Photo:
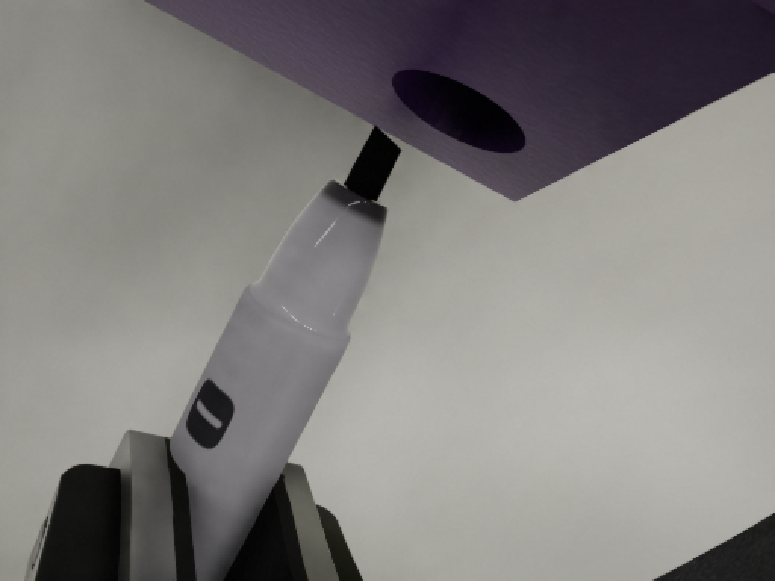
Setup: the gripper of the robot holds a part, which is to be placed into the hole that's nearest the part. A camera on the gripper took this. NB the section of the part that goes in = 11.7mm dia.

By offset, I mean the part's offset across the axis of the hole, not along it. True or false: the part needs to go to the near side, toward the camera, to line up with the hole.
True

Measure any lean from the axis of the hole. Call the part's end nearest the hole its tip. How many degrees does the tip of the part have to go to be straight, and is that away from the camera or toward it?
15°, away from the camera

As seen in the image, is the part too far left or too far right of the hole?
Too far left

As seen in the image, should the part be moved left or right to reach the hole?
Right
